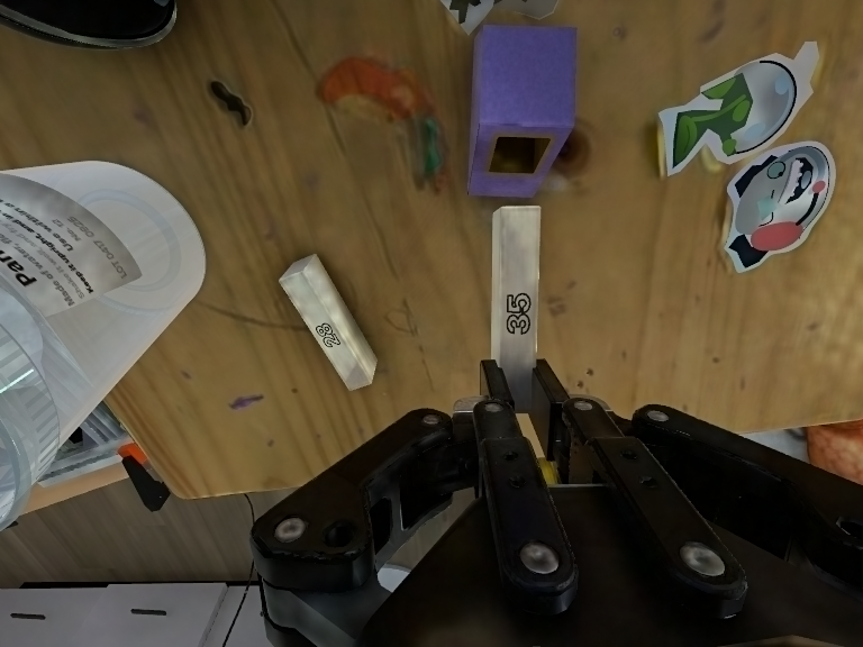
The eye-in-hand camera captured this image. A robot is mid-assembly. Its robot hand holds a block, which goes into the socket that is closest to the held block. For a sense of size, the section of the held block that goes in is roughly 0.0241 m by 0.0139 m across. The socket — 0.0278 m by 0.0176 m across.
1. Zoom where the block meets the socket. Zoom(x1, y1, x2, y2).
zoom(280, 60, 700, 480)
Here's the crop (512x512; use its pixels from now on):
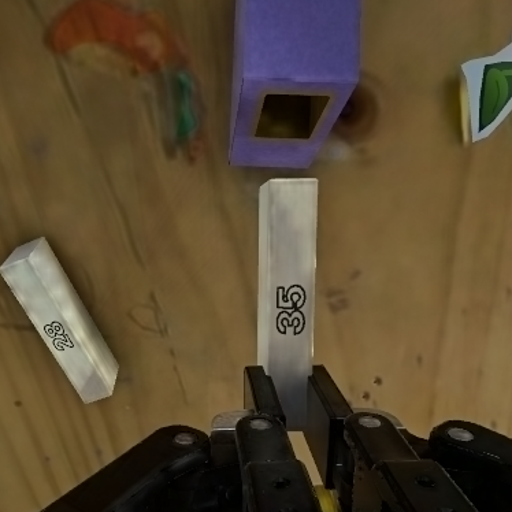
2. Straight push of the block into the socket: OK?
Not yet. Swing the block's back end 14° towards the camera, pivoting on its leading end. Move the block 4.0 mm towards the camera. Then push it straight in.
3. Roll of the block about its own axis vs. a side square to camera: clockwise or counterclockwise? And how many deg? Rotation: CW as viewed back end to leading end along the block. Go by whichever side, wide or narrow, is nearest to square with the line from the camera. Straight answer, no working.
Clockwise, 9°
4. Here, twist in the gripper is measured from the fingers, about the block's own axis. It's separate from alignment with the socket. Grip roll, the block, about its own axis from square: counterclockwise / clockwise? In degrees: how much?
0°
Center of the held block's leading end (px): (286, 182)
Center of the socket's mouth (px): (289, 118)
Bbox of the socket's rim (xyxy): [254, 93, 330, 139]
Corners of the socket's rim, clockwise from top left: (265, 93), (330, 96), (308, 139), (254, 137)
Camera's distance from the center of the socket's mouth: 17.0 cm
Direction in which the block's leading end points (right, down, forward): [-0.01, -0.99, -0.17]
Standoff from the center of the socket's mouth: 18.1 mm
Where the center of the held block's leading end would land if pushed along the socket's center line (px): (288, 124)
